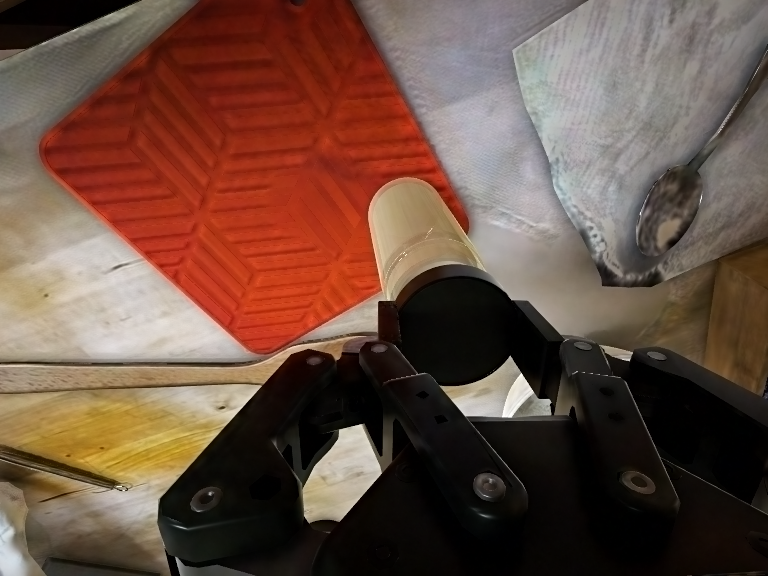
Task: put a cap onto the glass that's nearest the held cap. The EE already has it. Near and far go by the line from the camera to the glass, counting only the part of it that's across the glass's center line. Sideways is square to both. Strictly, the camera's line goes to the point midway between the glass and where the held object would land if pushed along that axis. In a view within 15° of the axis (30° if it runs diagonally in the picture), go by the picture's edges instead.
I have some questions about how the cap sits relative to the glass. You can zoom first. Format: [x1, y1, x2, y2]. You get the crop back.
[350, 180, 560, 390]
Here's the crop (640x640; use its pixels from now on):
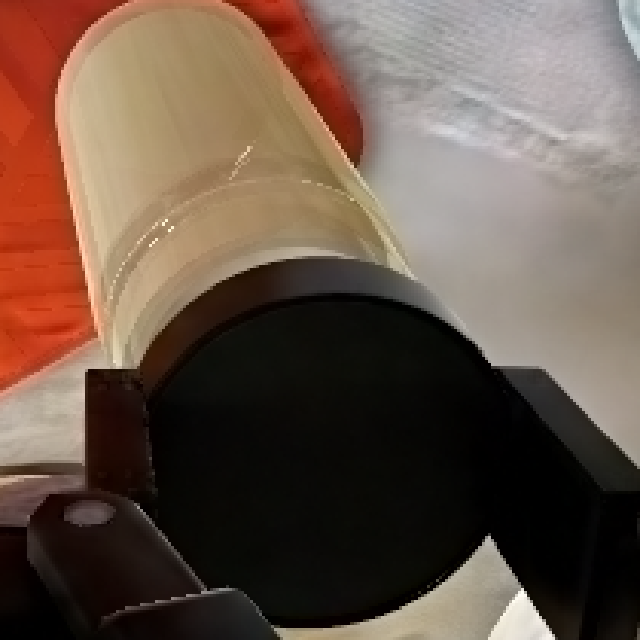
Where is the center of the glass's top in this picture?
[278, 369]
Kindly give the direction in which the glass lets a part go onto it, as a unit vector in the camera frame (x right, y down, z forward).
[-0.11, -0.52, 0.85]
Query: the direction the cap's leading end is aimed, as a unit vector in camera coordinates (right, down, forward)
[-0.03, -0.41, 0.91]
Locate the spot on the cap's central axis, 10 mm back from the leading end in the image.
[319, 464]
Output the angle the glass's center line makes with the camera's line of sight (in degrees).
36
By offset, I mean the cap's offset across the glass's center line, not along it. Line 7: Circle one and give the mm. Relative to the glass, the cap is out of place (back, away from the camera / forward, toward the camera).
Back, away from the camera, 4 mm
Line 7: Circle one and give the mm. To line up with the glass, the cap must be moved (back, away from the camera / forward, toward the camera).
Forward, toward the camera, 4 mm
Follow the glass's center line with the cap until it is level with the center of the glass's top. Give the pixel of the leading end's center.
[289, 387]
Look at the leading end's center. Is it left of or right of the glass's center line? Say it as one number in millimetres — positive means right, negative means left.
0
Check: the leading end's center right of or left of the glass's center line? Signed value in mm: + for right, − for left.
0
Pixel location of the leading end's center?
[306, 426]
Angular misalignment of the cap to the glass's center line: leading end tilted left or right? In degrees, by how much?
1° right
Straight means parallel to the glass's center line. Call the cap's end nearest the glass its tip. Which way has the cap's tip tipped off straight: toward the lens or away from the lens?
Away from the lens, by 9°.
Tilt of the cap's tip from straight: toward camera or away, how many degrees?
Away, 9°
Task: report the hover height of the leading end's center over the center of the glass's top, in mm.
9
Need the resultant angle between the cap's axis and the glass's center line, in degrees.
9
